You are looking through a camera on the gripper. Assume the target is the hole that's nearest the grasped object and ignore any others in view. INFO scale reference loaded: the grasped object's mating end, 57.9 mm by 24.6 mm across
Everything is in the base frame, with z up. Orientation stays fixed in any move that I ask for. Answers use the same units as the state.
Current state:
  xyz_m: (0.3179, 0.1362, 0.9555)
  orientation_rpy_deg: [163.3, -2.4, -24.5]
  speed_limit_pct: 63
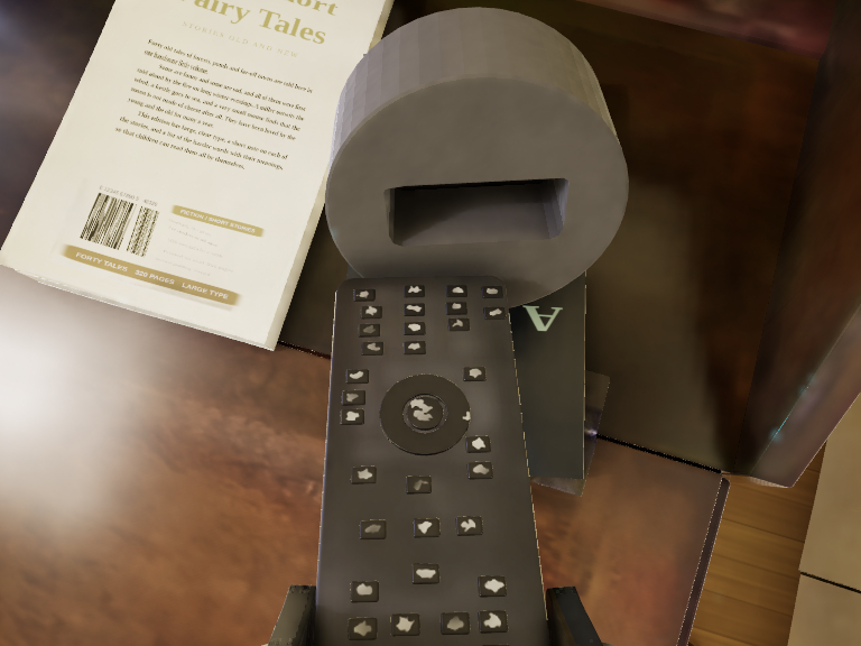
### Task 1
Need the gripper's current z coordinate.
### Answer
0.9555 m
